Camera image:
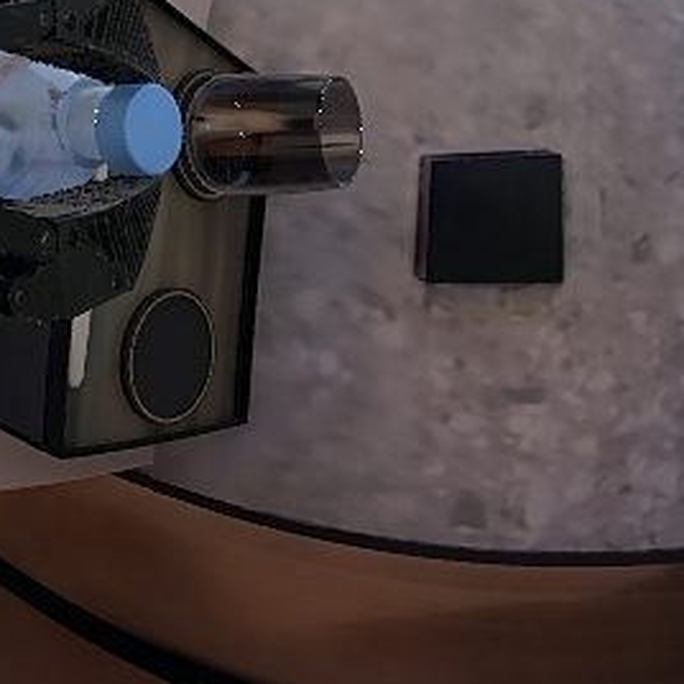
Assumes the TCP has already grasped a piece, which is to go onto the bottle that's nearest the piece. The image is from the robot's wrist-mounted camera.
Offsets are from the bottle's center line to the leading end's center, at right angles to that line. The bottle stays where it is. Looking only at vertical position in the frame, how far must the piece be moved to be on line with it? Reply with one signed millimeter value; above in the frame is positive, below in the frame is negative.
+2 mm
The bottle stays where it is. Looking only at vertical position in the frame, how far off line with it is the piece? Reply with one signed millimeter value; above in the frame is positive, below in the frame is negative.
-2 mm
